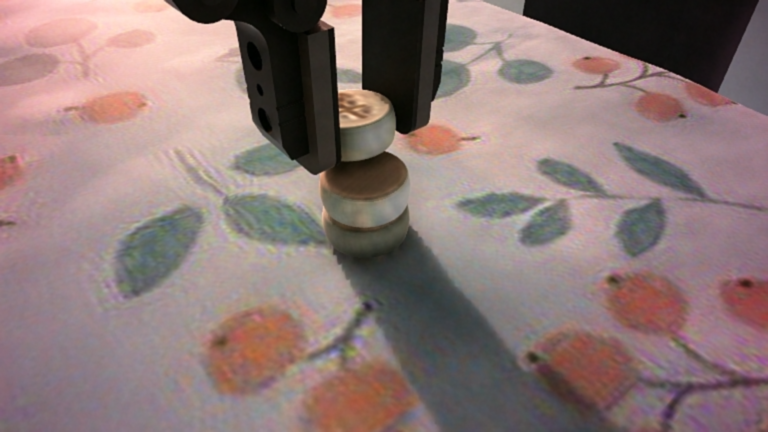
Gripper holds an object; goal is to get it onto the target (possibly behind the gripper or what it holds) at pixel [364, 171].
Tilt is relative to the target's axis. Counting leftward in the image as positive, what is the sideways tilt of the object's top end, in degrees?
2°

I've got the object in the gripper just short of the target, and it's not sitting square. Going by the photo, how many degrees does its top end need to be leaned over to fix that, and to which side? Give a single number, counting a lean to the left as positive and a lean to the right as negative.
-2°

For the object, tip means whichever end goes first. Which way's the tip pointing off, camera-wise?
Toward the camera.

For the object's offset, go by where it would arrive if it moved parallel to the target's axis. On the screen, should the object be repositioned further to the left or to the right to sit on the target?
It should be repositioned further to the right.

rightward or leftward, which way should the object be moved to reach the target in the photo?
rightward

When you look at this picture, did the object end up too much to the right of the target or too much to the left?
left

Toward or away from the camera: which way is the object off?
Away from the camera

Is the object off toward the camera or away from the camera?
away from the camera
